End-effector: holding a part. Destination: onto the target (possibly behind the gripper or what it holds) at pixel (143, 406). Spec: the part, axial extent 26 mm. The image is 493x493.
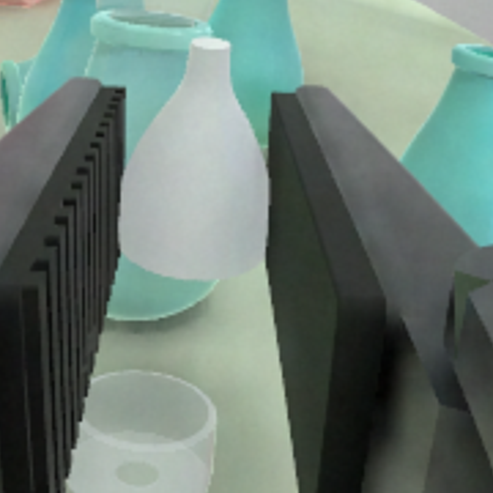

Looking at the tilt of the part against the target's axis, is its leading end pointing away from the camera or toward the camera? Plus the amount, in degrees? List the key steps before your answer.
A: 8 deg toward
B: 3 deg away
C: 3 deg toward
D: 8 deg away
If it were straight, the part would be seen about 68° from end-on
It's seen about 60° from end-on
Its top leans 68 - 60 = 8° toward the camera, so its leading end points away from the camera
Answer: D
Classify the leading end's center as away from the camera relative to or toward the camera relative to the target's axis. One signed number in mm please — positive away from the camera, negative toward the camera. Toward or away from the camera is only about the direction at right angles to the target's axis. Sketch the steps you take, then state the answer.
Leading end at (191, 239), target at (143, 406)
Gap along the axis ≈ 20.8 mm
Pushed straight on, it lands at (174, 380)
Its miss has a component of 29.9 px away from the camera
Scale that way ≈ 3.97 px/mm
Offset = 29.9 / 3.97 = 7.5 mm
Answer: 7.5
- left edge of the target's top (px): (70, 397)
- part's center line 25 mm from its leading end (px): (210, 51)
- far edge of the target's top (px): (149, 369)
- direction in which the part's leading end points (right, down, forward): [-0.09, 0.84, 0.53]
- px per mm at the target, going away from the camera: 4.2
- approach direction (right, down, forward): [-0.12, 0.90, 0.42]
